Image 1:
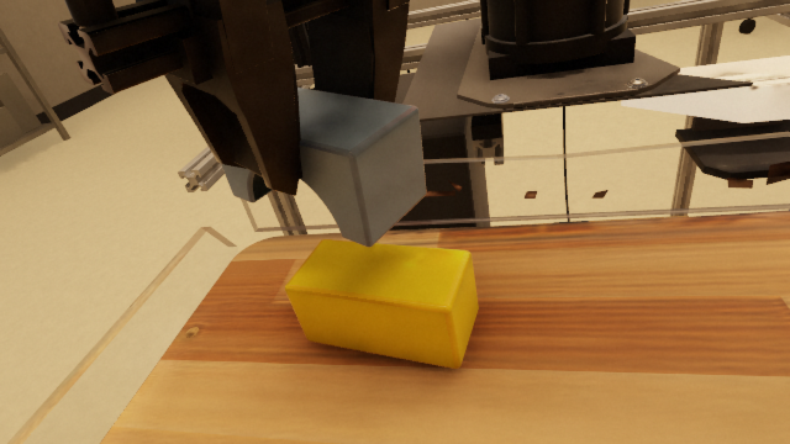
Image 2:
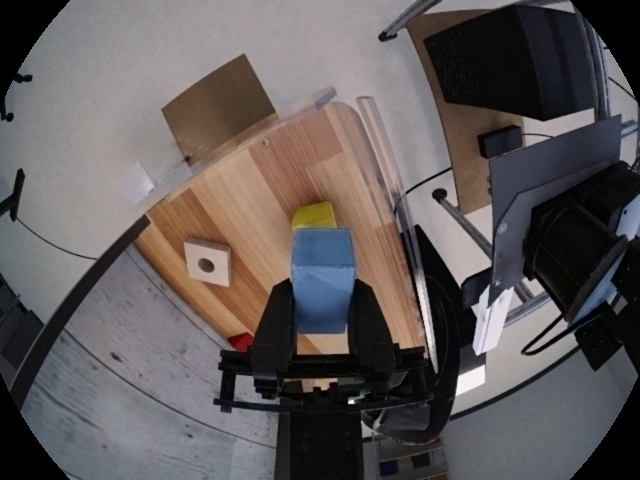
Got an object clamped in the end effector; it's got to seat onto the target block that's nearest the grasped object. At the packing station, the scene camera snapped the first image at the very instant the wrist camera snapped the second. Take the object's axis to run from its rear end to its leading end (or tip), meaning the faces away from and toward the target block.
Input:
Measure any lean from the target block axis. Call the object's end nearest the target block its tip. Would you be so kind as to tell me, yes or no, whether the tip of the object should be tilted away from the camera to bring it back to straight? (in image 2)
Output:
Yes

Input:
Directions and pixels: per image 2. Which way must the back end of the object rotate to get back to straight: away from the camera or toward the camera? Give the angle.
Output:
Toward the camera, 5°

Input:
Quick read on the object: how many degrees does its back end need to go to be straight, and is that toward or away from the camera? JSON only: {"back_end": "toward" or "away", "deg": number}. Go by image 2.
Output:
{"back_end": "toward", "deg": 5}

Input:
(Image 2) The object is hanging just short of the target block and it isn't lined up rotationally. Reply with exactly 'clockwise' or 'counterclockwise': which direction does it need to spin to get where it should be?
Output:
counterclockwise

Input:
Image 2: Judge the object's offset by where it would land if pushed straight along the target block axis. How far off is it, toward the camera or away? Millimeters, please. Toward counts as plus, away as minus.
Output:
+13 mm

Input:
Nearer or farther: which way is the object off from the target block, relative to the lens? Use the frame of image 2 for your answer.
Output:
Nearer
